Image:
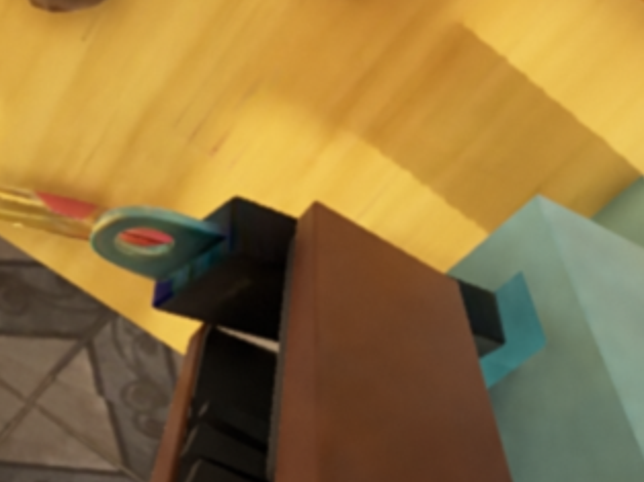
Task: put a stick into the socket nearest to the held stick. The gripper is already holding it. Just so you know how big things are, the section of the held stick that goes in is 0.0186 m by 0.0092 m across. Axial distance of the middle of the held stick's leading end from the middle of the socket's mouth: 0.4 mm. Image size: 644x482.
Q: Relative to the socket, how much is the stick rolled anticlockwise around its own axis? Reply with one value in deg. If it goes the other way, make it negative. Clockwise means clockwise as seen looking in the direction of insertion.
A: -7
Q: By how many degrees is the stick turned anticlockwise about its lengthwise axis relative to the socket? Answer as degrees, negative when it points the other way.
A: -7
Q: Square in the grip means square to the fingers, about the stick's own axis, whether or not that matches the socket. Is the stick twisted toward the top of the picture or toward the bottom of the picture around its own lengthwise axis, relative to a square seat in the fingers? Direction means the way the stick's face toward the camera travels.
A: Down
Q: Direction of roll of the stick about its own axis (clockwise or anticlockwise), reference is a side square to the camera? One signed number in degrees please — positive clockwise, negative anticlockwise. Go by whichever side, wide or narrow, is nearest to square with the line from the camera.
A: -36
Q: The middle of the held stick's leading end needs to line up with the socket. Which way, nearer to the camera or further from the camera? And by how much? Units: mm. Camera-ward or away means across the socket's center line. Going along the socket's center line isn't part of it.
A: 4.5 mm nearer
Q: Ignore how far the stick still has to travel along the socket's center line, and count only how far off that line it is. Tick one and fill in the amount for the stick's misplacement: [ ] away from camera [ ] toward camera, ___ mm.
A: Away from camera, 4.5 mm
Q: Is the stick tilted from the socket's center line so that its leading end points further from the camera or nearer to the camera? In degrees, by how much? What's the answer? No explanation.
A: 2 degrees further
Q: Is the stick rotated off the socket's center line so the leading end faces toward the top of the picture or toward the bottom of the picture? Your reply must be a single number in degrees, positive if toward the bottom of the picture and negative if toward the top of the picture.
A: 0
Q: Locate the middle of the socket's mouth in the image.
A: (485, 342)
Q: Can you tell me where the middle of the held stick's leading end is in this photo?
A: (465, 340)
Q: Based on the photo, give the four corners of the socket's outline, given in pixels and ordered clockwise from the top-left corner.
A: (432, 341), (521, 269), (548, 344), (449, 416)
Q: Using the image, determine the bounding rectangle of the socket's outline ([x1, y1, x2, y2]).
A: [432, 269, 548, 416]
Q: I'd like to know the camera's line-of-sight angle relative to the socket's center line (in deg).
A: 46
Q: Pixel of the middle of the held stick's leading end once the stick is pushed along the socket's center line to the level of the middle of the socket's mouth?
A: (467, 341)
